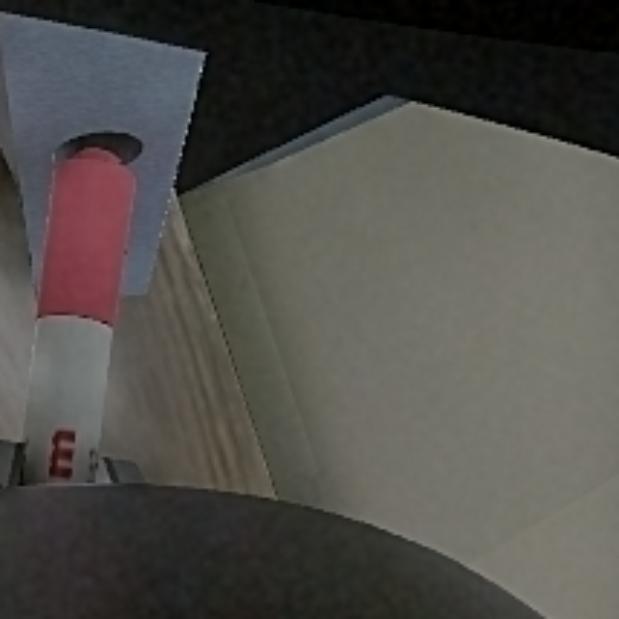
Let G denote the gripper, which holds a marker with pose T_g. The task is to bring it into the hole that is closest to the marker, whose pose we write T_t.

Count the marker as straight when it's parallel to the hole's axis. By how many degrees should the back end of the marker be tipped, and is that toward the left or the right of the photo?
14°, toward the right.
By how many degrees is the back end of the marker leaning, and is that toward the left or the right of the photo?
14°, toward the left.
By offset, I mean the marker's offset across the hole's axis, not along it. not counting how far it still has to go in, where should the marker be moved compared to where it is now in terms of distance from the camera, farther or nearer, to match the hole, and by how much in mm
farther, 4.3 mm
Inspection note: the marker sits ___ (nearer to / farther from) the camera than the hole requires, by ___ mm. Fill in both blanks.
Nearer to, 4.3 mm
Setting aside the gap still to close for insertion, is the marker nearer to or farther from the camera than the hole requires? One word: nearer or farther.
nearer
